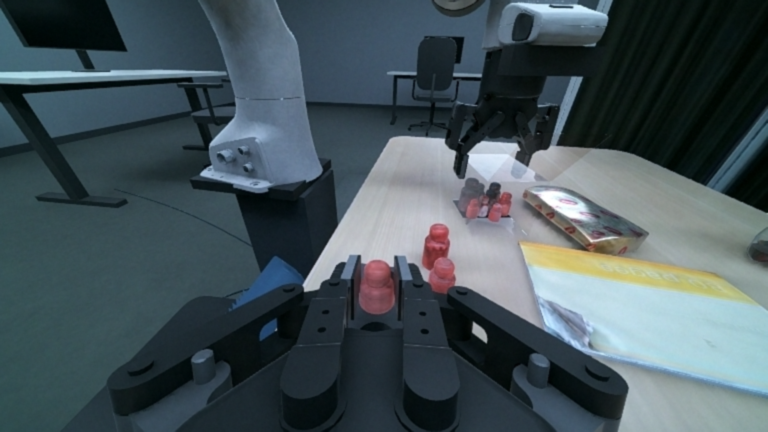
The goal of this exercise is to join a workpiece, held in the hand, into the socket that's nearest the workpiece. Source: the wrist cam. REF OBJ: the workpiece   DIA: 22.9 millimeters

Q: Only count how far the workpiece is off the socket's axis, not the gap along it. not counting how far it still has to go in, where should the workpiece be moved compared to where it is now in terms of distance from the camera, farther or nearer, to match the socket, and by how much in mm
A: nearer, 11 mm
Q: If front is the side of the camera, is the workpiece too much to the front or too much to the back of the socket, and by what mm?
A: Too much to the back, 11 mm.
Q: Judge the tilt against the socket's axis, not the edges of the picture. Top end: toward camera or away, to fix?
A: toward
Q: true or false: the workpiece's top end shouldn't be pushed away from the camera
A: true
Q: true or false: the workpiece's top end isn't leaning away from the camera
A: false
